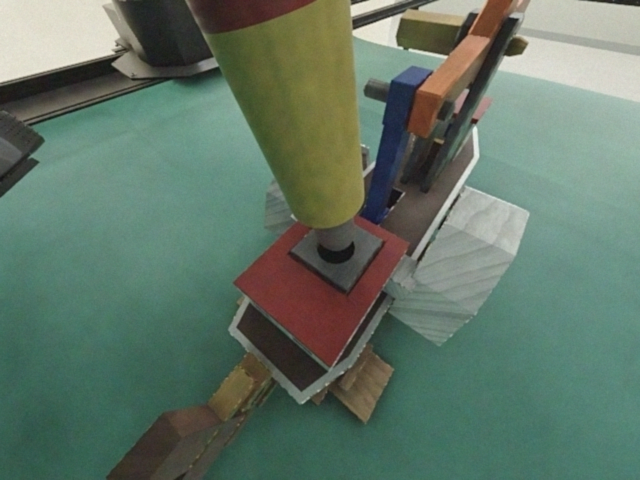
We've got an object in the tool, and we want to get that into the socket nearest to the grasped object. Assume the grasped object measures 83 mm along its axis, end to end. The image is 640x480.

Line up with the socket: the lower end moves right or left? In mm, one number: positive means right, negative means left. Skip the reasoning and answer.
-0.3

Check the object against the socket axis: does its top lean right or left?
Left

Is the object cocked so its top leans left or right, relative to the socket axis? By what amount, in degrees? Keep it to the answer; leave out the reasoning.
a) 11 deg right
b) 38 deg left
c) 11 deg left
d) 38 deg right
c

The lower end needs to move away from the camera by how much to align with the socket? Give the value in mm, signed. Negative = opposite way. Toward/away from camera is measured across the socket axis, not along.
-1.9

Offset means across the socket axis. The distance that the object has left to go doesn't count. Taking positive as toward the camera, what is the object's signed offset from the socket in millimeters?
-1.9 mm
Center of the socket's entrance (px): (335, 247)
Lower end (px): (337, 237)
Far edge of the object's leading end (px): (338, 224)
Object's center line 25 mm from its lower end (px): (323, 189)
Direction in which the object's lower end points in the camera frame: [0.22, 0.54, 0.81]
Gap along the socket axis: 3.7 mm
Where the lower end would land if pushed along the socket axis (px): (336, 243)
